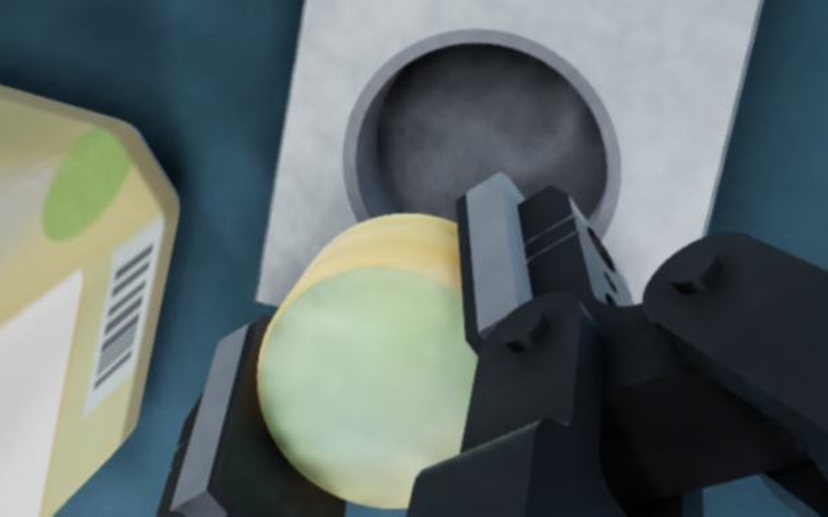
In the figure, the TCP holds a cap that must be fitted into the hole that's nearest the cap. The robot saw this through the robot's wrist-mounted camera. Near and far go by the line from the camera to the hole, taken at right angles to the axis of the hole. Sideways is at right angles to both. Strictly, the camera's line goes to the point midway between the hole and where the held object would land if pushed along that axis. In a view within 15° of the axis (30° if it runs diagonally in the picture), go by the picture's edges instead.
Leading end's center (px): x=412, y=328
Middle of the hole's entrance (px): x=479, y=168
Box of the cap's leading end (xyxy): [295, 212, 531, 439]
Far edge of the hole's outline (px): x=419, y=270
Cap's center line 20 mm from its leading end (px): x=387, y=388
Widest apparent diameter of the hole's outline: 254 px
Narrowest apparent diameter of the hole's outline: 241 px
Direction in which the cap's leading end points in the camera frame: [0.10, -0.18, 0.98]
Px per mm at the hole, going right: 7.3
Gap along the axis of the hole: 0.0101 m
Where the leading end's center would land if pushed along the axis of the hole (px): x=427, y=301
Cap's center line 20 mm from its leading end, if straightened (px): x=377, y=389
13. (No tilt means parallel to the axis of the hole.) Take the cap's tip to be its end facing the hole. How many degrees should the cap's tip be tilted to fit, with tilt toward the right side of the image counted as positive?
3°
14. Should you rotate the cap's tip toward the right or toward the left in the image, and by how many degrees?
Toward the right, 3°
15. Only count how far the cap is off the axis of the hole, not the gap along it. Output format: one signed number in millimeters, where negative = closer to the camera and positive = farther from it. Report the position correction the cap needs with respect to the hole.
-20.9
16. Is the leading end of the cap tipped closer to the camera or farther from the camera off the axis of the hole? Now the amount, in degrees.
Farther, 2°
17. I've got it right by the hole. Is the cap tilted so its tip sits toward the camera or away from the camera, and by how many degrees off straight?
Tip away from the camera, 2°
